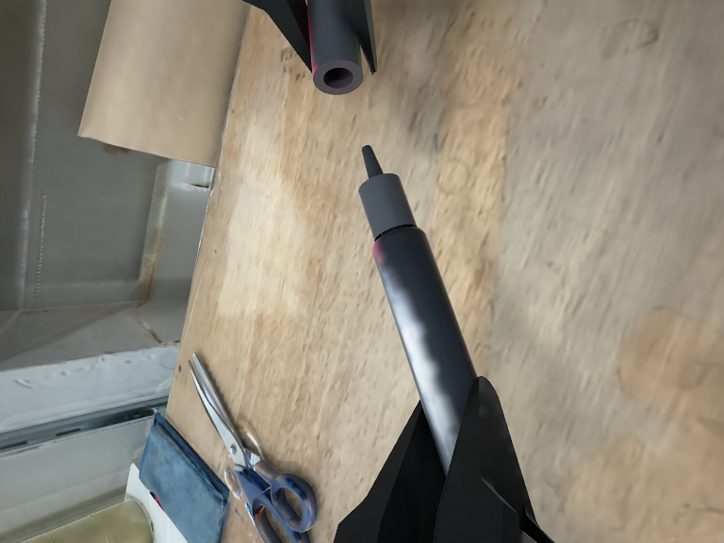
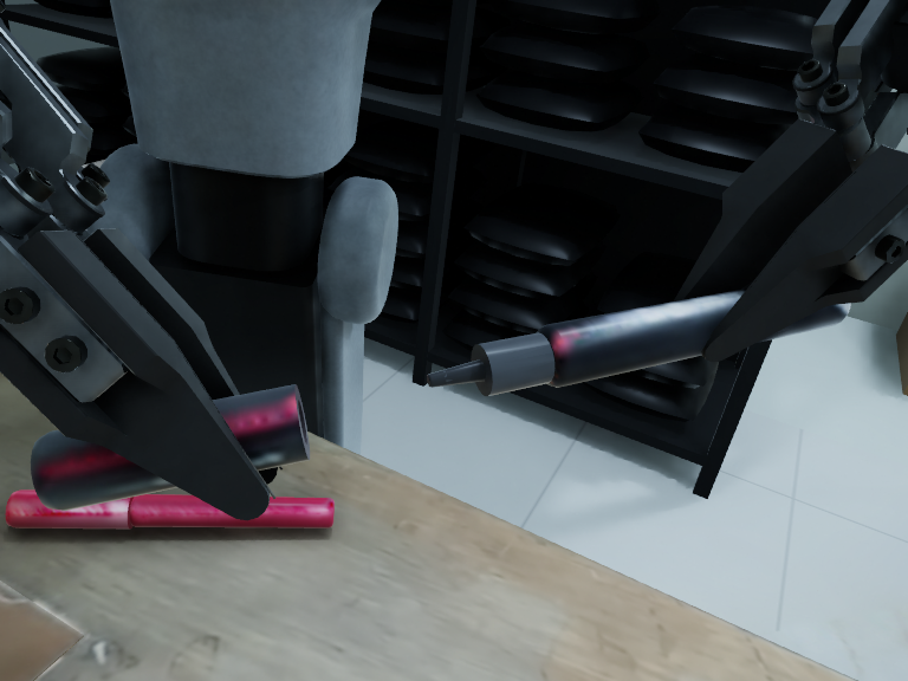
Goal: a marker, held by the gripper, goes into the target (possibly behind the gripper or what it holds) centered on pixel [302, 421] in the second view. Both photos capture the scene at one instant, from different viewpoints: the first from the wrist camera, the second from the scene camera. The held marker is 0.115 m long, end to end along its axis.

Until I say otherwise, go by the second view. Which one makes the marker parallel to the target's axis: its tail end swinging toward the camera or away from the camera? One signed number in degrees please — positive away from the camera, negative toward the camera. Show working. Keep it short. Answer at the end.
Leading end at (428, 381)
50 mm back along its center line: (626, 341)
If it were straight, that would be at (646, 338)
The difference has a component of 16.4 px away from the camera
At about 1.72 px/mm, that's 16.4 / 1.72 = 9.5 mm
Its tail end leans asin(9.5 / 50) = 11° that way, so its leading end points toward the camera
=> -11
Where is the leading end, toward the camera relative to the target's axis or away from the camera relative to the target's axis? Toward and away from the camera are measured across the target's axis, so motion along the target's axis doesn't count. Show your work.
The second view: leading end at (428, 381), target at (302, 421)
The first view: leading end at (366, 147), target at (338, 78)
Let g be the gap along the axis, d the offset away from the second view's camera, and s the offset downward in the second view
s ≈ -3.2 mm
In the second view it looks 27.3 mm out along the axis: 1.0 g + 0.08 d = 27.3
In the first view it looks 5.8 mm across the axis (right is positive): 1.0 d + 0.08 s = 5.8
Solving: g = 26.8 mm, d = 6.1 mm
=> away
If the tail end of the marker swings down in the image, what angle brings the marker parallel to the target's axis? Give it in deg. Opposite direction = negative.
0
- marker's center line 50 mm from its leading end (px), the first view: (424, 317)
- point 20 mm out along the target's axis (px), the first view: (343, 135)
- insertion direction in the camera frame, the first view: [-0.09, -0.95, 0.29]
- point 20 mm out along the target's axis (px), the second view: (401, 402)
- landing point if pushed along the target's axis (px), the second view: (302, 405)
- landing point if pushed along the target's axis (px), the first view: (357, 67)
